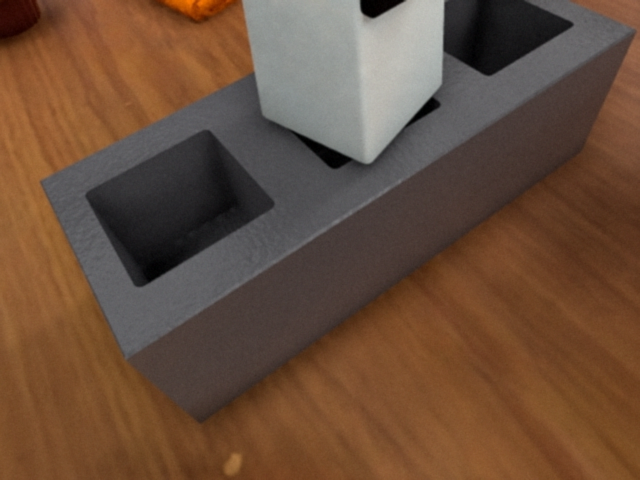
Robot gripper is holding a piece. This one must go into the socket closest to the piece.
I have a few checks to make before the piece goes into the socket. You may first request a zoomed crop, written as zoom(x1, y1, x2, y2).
zoom(250, 0, 560, 310)
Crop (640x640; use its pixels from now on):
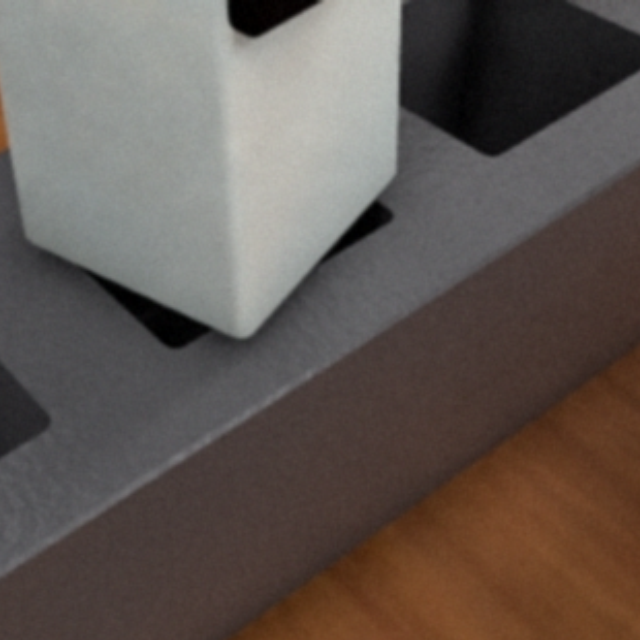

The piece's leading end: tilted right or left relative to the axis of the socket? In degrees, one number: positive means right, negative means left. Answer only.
0

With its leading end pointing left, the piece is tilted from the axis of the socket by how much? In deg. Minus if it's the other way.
0

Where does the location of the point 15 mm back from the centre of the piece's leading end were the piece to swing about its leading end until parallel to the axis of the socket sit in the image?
(203, 105)

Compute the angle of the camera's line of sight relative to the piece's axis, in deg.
51

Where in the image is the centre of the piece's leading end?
(210, 209)

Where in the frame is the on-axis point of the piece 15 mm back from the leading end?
(202, 106)

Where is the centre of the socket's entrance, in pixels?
(201, 212)

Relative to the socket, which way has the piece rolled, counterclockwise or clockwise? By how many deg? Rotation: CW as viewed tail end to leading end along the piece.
17° counterclockwise

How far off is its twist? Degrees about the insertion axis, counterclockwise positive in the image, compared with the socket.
+17

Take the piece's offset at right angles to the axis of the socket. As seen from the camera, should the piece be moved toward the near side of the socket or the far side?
far

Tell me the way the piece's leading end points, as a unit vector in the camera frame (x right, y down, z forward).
[0.11, 0.56, 0.82]

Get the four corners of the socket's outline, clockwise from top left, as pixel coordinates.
(17, 208), (224, 98), (400, 216), (173, 353)

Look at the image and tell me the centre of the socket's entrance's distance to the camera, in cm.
13.5 cm

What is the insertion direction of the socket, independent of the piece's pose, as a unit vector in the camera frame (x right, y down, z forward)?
[0.11, 0.58, 0.81]

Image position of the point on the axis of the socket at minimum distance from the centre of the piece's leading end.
(201, 203)

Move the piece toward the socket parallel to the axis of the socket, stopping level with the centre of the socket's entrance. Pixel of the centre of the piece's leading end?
(210, 218)

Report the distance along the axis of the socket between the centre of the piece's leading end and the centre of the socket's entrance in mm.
1.4 mm
